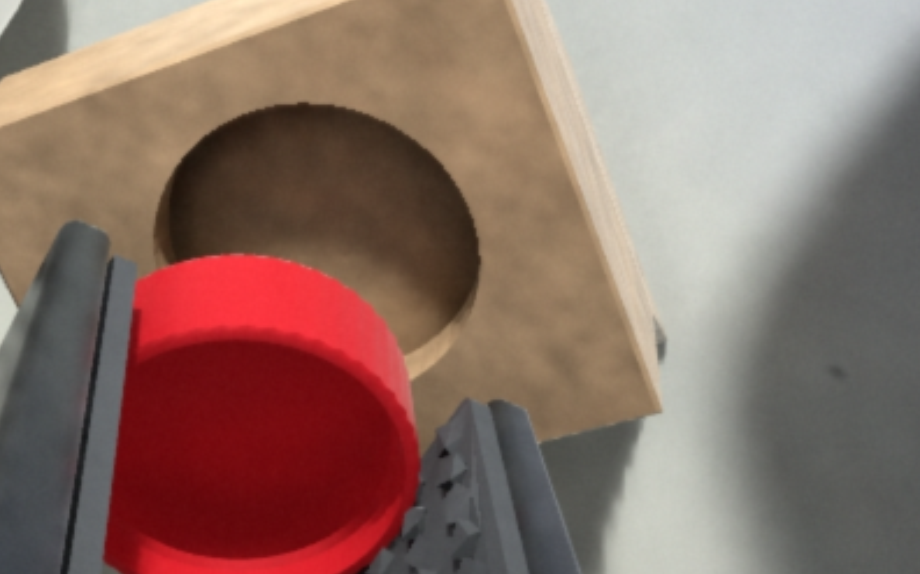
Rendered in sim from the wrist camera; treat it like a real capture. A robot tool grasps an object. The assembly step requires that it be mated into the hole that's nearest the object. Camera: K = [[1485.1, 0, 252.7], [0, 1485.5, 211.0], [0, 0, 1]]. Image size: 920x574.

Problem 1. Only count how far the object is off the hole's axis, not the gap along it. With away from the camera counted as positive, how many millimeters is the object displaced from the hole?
-1.4 mm

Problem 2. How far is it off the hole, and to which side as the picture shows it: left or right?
2.3 mm to the left

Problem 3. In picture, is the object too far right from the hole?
No

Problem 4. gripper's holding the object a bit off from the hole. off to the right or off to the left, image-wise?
to the left

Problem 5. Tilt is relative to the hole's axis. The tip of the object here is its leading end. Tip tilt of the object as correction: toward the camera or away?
As correction, the tip should be tilted 3° away from the camera.

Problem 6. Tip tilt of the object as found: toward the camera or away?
As found, the tip is tilted 3° toward the camera.

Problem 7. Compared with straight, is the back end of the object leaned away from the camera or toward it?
Away from the camera

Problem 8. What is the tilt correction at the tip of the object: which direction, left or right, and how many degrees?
Right, 12°
